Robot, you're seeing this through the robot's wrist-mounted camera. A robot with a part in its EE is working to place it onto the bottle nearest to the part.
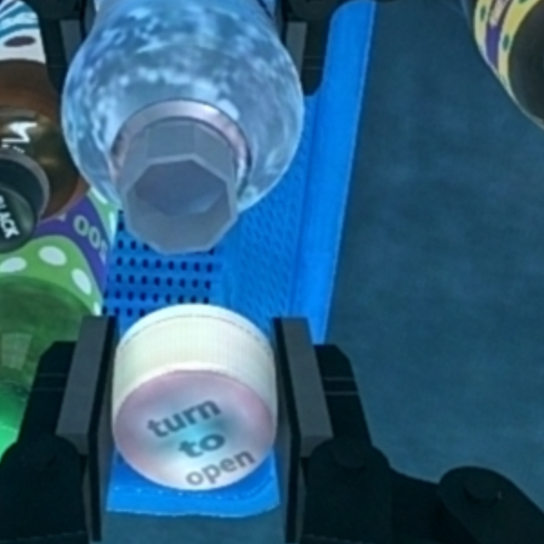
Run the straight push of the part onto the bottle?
No. Shift the part 3.6 mm left and 18.9 mm towards the camera. Then slide it straight on.
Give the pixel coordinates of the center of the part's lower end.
[194, 369]
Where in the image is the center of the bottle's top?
[178, 205]
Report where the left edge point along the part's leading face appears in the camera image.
[113, 367]
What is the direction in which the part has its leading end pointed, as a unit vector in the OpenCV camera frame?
[0.02, -0.44, 0.90]
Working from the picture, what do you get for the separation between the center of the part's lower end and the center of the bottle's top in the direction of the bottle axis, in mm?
29.1 mm
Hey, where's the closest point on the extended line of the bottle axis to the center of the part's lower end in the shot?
[176, 287]
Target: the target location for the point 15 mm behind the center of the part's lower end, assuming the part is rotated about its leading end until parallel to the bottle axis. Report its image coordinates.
[194, 426]
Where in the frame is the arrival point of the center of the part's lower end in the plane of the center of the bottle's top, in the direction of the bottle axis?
[194, 280]
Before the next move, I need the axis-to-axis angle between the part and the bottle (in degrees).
0 degrees
